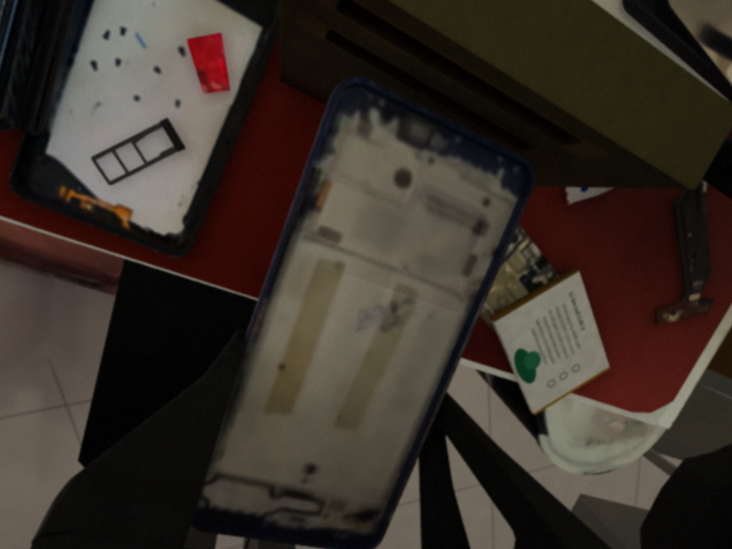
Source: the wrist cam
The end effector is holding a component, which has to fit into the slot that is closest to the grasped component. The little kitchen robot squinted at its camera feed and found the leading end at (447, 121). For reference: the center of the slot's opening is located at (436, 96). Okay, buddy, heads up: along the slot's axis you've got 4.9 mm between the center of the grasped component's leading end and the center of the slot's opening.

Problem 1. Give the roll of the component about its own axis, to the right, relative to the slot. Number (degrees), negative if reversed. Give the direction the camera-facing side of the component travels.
1

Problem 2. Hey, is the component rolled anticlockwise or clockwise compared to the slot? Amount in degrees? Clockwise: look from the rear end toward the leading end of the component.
clockwise, 1°

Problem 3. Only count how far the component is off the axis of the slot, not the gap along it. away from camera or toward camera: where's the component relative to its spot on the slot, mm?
away from camera, 2 mm

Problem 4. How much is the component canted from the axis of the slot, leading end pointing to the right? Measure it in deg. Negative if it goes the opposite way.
-3

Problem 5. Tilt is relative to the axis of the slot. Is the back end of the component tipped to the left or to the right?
right

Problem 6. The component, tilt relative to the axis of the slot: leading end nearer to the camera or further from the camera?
further

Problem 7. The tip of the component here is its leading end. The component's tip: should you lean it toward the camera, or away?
toward
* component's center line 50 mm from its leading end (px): (392, 262)
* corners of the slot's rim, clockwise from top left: (328, 27), (538, 148), (521, 151), (324, 38)
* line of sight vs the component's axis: 71°
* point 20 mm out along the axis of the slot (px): (409, 155)
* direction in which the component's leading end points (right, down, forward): [0.36, -0.93, -0.12]
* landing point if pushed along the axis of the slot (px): (454, 106)
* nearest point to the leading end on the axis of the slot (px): (429, 111)
